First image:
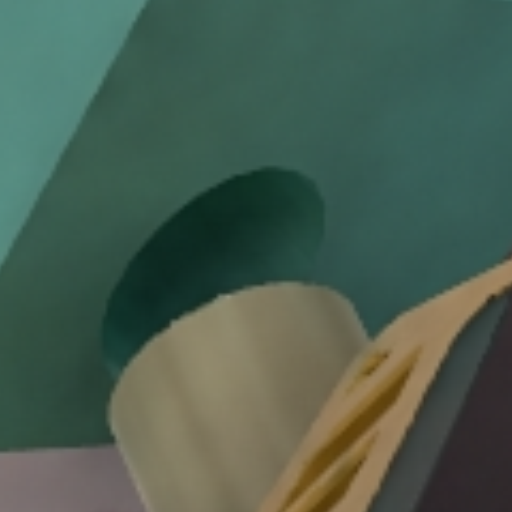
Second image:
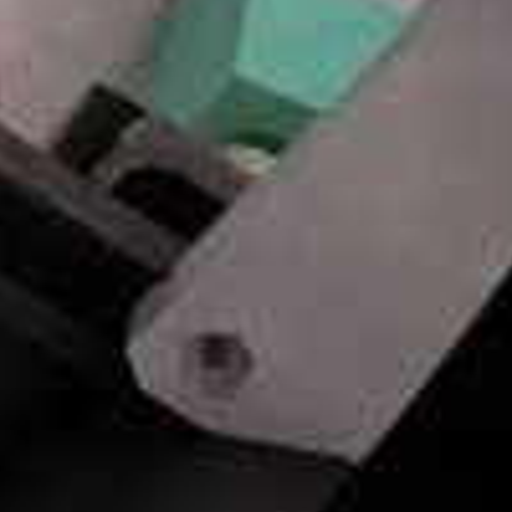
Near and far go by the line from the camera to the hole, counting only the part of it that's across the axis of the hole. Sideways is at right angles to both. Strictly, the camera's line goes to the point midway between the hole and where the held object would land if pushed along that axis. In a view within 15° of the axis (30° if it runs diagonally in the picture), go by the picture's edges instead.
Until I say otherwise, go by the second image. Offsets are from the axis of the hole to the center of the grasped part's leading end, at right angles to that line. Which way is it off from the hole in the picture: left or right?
Left
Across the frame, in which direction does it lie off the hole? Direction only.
left
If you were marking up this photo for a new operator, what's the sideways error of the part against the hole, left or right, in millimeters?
Left, 1.7 mm
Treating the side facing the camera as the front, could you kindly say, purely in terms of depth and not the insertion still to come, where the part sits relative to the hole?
In front of it
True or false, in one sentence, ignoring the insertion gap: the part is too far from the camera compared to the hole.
False, it is not too far from the camera.
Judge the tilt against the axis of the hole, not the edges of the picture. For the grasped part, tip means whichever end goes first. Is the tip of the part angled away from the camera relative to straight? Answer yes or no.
yes
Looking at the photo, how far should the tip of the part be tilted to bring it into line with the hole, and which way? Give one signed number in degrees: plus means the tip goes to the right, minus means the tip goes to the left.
-9°
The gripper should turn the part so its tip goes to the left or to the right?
So the tip goes to the left.
